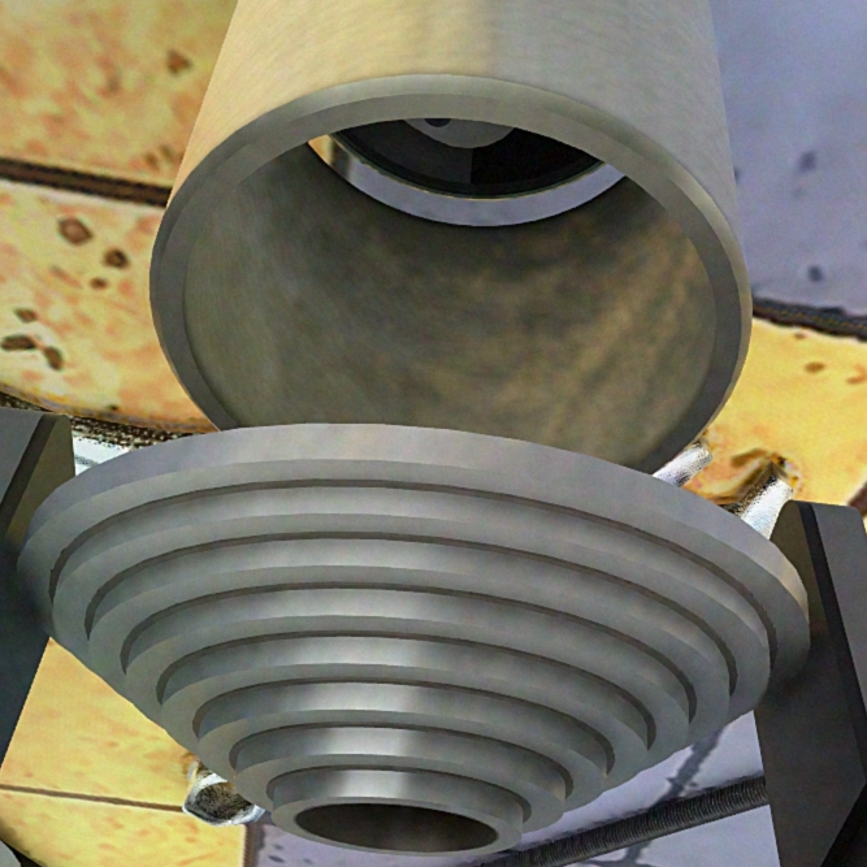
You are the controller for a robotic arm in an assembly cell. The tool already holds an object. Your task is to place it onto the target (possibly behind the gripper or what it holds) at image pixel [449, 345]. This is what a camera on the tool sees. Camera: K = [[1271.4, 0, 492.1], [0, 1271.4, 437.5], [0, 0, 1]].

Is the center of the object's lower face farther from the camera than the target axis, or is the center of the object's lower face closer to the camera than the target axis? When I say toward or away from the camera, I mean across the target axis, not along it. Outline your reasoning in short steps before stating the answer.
Leading end at (418,613), target at (449,345)
Gap along the axis ≈ 34.9 mm
Pushed straight on, it lands at (442,366)
Its miss has a component of 21.6 px farther from the camera
Scale that way ≈ 6.16 px/mm
Offset = 21.6 / 6.16 = 3.5 mm
Answer: Farther
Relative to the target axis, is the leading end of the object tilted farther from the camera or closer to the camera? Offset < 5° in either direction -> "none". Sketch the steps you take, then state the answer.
If it were straight, the object would be seen about 56° from end-on
It's seen about 68° from end-on
Its rear end leans 68 - 56 = 12° farther from the camera, so its leading end points closer to the camera
Answer: Closer
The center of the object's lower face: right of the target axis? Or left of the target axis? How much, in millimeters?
Left, 0.5 mm
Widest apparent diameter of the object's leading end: 779 px
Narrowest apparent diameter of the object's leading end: 300 px
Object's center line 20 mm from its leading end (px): (397,818)
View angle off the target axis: 44°
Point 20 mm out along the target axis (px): (436,476)
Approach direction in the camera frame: [0.04, -0.74, 0.67]
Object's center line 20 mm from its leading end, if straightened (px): (399,801)
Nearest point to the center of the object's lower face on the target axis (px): (425,593)
